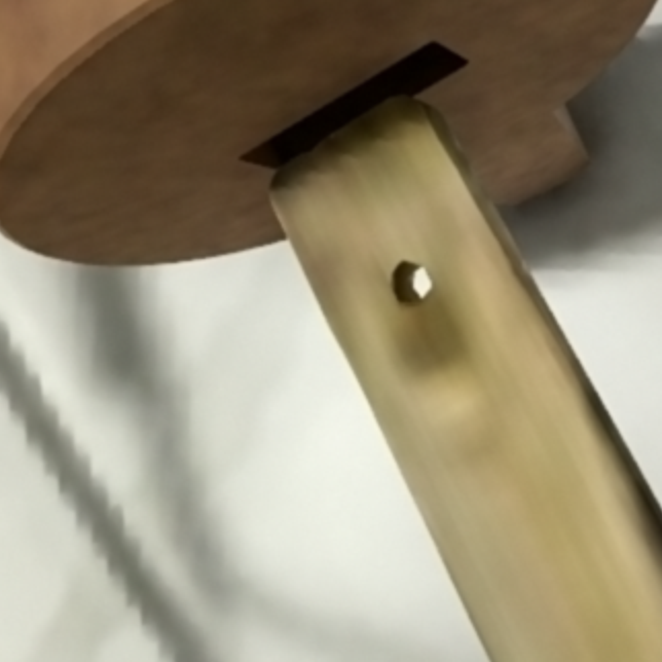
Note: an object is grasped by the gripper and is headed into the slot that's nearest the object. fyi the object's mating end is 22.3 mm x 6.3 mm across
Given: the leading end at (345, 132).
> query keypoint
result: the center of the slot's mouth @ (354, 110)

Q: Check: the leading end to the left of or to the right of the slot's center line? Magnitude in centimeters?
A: left, 0.20 cm
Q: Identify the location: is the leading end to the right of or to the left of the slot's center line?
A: left
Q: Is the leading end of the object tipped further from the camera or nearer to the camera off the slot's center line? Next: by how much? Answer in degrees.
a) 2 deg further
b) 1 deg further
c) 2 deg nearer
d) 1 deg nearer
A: c
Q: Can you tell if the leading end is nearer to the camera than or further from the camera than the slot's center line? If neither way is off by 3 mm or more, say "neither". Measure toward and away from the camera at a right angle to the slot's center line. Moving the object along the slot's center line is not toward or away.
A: neither
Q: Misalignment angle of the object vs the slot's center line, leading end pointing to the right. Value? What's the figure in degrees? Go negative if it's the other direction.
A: 0
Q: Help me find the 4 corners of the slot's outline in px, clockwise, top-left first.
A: (235, 159), (433, 40), (471, 62), (285, 171)
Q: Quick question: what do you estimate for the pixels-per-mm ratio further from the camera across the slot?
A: 3.2
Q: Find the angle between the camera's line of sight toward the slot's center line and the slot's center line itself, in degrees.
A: 70 deg
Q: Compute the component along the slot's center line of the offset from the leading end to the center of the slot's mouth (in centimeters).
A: 0.18 cm
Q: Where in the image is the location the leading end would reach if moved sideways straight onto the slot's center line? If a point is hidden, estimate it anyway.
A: (361, 124)
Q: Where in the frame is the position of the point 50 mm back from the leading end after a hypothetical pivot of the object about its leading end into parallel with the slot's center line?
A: (529, 528)
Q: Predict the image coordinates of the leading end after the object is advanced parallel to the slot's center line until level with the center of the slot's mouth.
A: (339, 118)
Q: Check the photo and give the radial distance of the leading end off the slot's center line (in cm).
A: 0.20 cm
